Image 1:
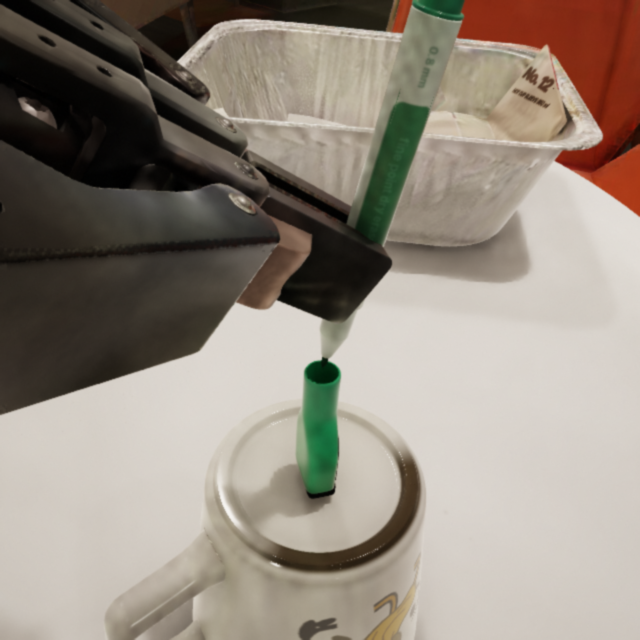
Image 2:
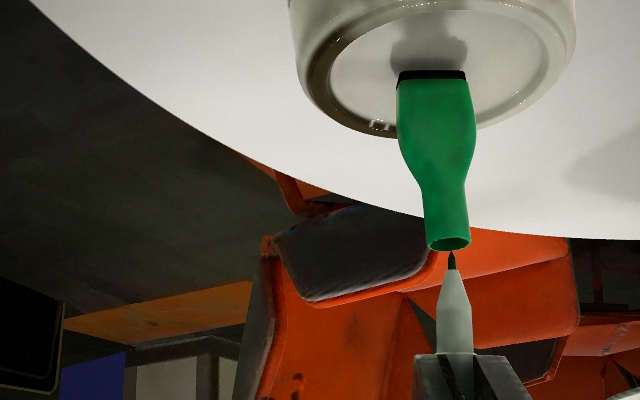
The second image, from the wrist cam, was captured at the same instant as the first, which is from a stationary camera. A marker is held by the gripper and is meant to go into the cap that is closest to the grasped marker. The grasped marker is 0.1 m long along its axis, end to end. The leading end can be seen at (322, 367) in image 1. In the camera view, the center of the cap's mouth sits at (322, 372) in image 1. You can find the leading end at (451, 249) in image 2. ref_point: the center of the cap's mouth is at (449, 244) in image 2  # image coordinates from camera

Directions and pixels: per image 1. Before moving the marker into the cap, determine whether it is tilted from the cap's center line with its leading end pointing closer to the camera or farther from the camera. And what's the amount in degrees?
1 degree closer
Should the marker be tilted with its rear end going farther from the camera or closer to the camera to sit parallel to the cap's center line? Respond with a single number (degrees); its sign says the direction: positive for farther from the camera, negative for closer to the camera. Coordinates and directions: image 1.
-1
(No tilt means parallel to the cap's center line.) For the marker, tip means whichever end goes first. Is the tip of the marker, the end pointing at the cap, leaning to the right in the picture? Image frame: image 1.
No
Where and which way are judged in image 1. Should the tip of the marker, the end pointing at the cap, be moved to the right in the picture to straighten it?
Yes
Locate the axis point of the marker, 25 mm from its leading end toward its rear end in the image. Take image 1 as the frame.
(344, 298)
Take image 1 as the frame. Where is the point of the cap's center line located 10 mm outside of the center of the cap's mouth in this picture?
(324, 345)
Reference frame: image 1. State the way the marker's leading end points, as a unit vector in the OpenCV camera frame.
[-0.23, 0.77, 0.60]
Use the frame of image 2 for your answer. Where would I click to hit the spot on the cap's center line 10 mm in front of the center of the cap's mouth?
(453, 283)
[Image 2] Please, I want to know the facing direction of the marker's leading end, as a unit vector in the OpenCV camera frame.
[0.01, -0.97, 0.24]
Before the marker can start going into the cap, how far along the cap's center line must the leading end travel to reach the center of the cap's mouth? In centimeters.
0.1 cm
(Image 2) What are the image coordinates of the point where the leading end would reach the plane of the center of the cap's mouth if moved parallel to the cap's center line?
(450, 244)
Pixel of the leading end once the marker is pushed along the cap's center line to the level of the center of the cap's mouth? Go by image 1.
(321, 371)
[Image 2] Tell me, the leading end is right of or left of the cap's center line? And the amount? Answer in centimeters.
0.0 cm
